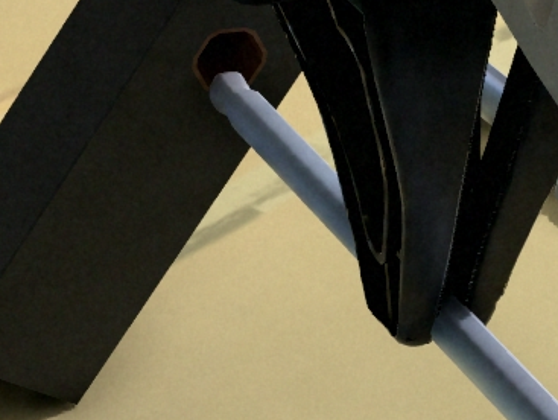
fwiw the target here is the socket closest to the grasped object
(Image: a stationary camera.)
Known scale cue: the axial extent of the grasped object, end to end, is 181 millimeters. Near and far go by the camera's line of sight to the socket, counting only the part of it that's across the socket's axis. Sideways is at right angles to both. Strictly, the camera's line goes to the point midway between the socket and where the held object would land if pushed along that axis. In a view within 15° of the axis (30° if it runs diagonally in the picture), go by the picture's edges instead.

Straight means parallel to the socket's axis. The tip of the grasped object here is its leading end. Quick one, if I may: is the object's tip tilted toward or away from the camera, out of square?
Away
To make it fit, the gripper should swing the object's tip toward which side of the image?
Right
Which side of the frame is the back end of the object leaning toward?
Right
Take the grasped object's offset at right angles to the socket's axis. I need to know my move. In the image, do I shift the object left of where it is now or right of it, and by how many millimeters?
Right of it, 3.0 mm
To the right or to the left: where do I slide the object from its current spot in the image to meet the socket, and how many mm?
To the right, 3.0 mm
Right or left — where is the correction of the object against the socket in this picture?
Right
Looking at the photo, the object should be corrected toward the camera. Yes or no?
Yes
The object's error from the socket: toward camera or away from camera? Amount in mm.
Away from camera, 2.2 mm.
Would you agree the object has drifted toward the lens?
No
